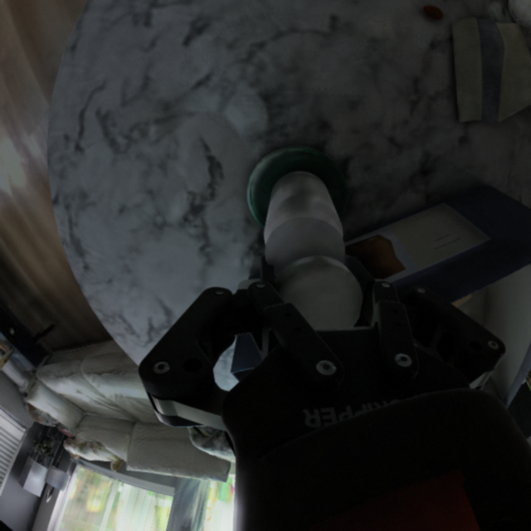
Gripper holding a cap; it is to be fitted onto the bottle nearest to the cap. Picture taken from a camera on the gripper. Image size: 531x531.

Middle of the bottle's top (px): (305, 254)
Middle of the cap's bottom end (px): (314, 297)
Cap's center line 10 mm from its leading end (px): (317, 305)
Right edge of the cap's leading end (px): (355, 290)
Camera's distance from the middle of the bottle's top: 14.4 cm
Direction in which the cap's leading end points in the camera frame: [-0.03, -0.35, 0.93]
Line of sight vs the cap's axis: 30°
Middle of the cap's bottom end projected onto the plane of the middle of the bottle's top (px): (313, 288)
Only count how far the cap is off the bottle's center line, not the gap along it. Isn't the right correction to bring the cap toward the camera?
Yes
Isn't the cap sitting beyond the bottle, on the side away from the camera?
Yes
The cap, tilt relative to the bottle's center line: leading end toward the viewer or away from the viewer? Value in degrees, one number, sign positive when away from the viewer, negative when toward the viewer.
12
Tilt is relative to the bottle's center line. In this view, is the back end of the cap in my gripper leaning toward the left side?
No
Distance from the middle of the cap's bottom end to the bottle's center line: 24 mm
